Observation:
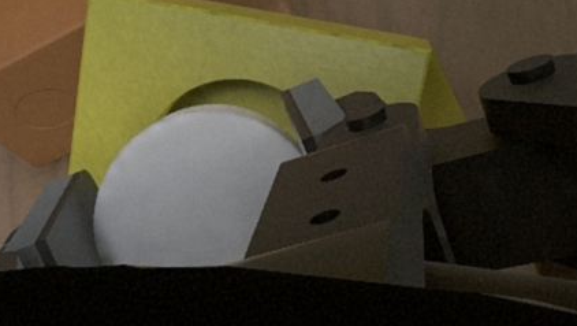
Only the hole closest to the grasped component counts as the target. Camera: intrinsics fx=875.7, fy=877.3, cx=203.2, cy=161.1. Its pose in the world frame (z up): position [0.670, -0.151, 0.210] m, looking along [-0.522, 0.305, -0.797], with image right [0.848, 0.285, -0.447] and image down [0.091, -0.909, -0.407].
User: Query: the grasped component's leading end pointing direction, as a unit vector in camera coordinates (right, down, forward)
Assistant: [0.07, -0.11, 0.99]
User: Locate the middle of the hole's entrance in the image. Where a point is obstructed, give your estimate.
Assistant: [236, 177]
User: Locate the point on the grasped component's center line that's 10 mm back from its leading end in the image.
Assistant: [212, 218]
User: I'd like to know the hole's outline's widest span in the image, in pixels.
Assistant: 198 px
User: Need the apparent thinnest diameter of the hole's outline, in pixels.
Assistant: 187 px
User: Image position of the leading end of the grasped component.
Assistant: [215, 208]
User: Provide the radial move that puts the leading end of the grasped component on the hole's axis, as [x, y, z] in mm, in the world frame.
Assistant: [-2.3, -3.6, -1.7]
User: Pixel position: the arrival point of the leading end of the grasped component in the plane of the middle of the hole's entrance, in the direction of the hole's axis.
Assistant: [247, 159]
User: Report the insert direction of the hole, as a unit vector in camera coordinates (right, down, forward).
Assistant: [0.21, -0.24, 0.95]
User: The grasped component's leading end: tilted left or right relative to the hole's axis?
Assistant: Left
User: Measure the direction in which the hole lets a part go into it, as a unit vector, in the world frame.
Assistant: [-0.34, 0.57, -0.75]
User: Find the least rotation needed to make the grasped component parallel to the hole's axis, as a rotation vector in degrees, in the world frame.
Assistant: [7, -5, -7]
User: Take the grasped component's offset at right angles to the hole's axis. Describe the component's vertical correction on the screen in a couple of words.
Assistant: Move it down
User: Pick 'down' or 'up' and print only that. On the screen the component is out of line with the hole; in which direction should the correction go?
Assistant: down
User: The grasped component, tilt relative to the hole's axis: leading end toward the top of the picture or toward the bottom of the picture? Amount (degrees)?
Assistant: Down, 8 degrees
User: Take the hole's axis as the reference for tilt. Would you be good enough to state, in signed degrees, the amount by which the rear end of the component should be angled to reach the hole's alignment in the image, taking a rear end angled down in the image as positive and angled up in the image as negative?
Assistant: +8°
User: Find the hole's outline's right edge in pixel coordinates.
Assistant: [336, 182]
